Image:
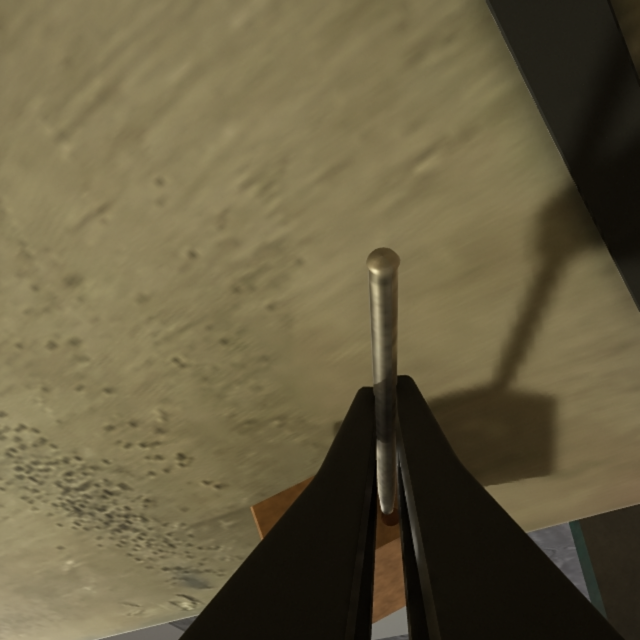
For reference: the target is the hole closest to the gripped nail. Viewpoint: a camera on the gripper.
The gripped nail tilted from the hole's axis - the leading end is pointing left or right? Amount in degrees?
left, 6°
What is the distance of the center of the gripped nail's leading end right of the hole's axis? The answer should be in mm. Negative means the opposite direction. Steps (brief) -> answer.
Leading end at (387, 508), hole at (391, 516)
Gap along the axis ≈ 4.0 mm
Pushed straight in, it lands at (389, 516)
Its miss has a component of 1.3 px left
Scale that way ≈ 3.56 px/mm
Offset = 1.3 / 3.56 = 0.4 mm
Final answer: -0.4
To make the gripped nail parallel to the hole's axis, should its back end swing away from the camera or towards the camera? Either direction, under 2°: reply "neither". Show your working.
If it were straight, the gripped nail would be seen about 32° from end-on
It's seen about 22° from end-on
Its back end leans 32 - 22 = 10° towards the camera, so its leading end points away from the camera
Final answer: away
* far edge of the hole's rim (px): (388, 507)
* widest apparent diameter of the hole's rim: 21 px
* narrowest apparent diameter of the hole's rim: 19 px
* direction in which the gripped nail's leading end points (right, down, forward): [0.10, 0.65, 0.75]
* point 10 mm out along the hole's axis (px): (385, 496)
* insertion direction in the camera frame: [0.24, 0.75, 0.62]
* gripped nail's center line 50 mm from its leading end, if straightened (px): (350, 386)
